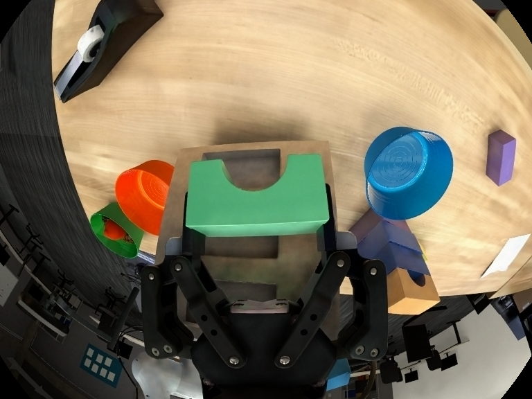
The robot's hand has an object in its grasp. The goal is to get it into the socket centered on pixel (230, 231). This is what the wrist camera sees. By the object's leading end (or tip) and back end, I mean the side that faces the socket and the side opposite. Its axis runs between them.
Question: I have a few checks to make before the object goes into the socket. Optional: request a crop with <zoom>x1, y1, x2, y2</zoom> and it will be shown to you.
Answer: <zoom>140, 70, 430, 360</zoom>
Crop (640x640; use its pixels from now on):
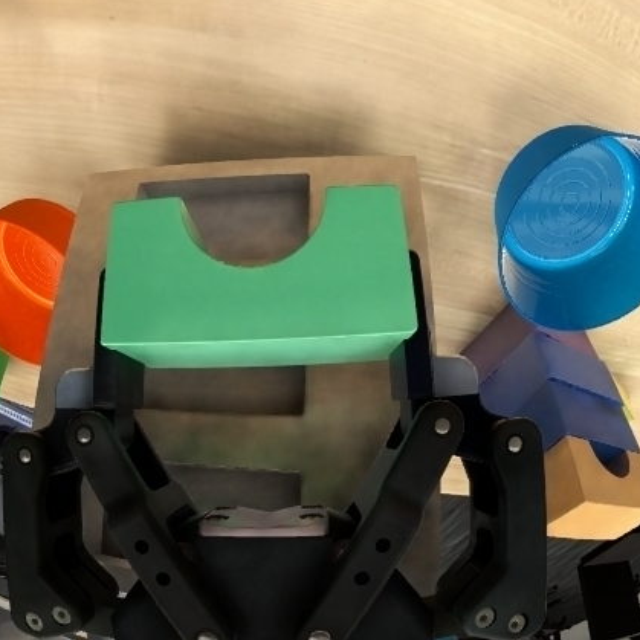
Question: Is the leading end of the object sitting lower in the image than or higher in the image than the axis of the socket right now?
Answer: higher
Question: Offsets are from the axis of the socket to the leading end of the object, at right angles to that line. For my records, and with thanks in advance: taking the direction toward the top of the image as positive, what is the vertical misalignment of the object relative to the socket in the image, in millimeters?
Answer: +9.8 mm
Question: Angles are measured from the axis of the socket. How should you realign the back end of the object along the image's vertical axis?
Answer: Tilt it up
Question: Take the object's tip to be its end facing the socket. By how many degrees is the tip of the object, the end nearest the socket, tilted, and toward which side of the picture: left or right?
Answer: 2.9° to the left
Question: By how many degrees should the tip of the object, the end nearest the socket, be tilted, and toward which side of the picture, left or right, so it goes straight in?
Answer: 2.9° to the right
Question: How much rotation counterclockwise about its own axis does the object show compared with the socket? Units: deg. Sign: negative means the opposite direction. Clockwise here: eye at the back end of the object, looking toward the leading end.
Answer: +3.7
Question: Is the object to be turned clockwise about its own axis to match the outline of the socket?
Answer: yes
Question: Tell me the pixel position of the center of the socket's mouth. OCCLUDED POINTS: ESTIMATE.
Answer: (198, 356)
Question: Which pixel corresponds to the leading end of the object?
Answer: (266, 305)
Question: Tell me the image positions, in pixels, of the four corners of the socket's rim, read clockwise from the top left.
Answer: (113, 303), (307, 304), (304, 417), (97, 404)
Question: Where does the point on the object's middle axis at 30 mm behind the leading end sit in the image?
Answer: (254, 272)
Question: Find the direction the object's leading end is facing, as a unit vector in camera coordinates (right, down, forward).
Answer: [0.08, 0.31, 0.95]
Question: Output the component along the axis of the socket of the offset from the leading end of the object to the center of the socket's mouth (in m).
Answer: 0.0223 m
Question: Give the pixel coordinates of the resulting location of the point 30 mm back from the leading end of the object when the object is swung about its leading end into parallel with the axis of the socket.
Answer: (248, 261)
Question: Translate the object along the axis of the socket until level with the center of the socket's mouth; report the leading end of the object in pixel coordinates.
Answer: (275, 328)
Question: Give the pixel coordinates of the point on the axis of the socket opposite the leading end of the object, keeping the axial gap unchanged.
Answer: (178, 337)
